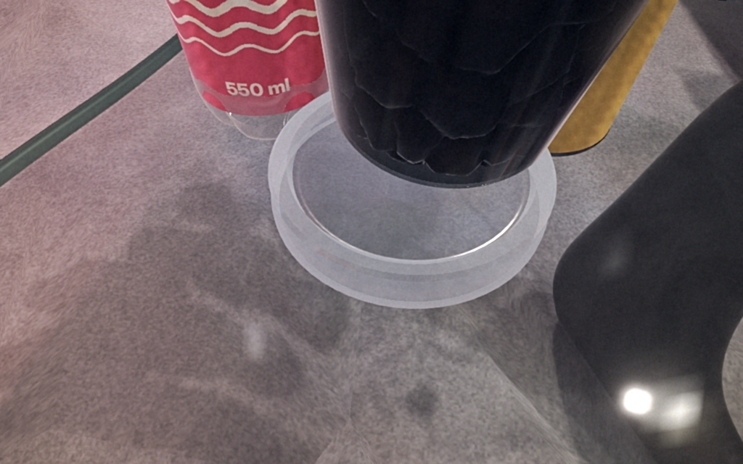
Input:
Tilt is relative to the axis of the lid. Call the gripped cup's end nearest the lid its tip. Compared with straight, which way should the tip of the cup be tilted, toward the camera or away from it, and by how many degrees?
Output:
Toward the camera, 2°

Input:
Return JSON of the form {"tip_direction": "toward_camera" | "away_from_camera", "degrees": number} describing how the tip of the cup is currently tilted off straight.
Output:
{"tip_direction": "away_from_camera", "degrees": 2}

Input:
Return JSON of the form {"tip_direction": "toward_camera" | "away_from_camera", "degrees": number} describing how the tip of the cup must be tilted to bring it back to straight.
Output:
{"tip_direction": "toward_camera", "degrees": 2}

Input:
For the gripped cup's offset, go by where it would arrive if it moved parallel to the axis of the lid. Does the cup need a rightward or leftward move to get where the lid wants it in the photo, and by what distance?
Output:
Leftward, 5.7 mm

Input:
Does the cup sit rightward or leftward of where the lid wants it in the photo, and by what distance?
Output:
Rightward, 5.7 mm

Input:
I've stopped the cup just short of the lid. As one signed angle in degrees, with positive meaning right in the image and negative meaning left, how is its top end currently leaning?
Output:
3°

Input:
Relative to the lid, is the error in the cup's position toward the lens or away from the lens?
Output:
Away from the lens

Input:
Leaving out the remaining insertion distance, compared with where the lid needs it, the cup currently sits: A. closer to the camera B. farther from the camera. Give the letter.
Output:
B
